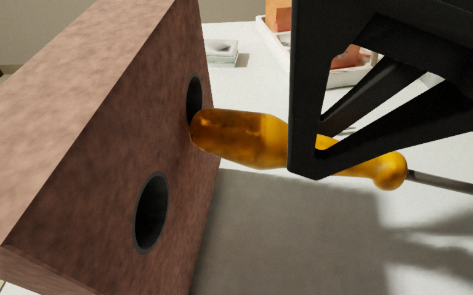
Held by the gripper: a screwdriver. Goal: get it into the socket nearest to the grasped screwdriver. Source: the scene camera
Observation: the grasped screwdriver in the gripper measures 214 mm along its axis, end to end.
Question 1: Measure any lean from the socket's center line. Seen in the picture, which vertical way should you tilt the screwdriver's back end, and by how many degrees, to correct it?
Up, 8°

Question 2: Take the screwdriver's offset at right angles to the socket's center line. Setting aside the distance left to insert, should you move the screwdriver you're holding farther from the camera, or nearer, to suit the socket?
Farther

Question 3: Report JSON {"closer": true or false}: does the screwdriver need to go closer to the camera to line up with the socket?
{"closer": false}

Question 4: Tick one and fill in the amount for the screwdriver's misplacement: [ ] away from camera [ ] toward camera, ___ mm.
Toward camera, 8.1 mm

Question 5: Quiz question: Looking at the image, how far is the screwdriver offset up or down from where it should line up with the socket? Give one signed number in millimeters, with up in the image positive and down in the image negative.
-10.5 mm

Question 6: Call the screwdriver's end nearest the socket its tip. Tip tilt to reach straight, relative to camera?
3° away from the camera.
